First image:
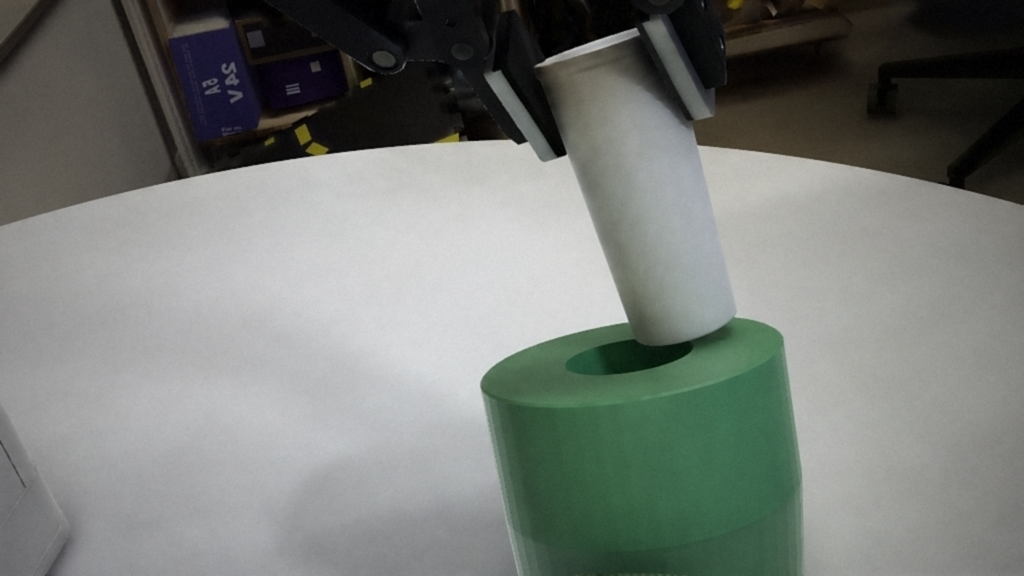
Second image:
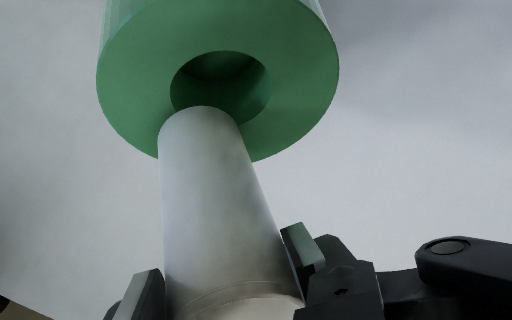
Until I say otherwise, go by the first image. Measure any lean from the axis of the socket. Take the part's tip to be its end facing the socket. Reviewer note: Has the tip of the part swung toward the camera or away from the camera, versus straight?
The tip has swung 5° away from the camera.
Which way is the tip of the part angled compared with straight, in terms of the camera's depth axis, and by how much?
Away from the camera, 5°
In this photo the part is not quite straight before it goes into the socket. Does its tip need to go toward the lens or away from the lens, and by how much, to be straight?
Toward the lens, 5°
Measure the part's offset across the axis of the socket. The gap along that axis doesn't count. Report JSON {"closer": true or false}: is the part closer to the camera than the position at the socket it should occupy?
{"closer": false}
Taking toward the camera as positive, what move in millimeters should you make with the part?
12 mm
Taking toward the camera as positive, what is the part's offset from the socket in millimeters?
-12 mm
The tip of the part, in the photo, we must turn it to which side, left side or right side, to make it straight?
left
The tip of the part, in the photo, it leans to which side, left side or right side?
right
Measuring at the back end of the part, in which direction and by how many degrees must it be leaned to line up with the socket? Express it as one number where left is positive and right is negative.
-8°
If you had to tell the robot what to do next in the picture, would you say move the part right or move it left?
I'd say move it left.
